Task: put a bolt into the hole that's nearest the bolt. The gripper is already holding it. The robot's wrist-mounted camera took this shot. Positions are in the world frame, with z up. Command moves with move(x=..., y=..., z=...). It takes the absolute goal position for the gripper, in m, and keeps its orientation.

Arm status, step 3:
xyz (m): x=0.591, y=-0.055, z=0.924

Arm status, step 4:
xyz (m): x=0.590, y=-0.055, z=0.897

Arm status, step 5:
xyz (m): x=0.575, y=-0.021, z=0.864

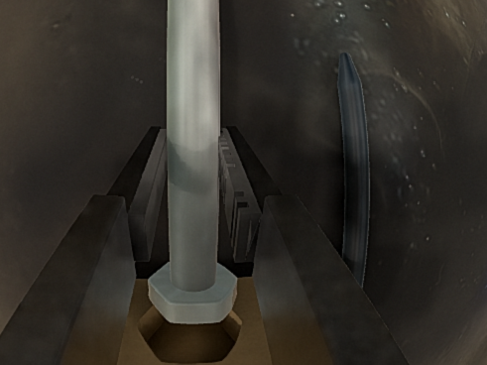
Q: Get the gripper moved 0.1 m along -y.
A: move(x=0.575, y=-0.121, z=0.864)
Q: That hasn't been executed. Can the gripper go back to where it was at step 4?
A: move(x=0.590, y=-0.055, z=0.897)
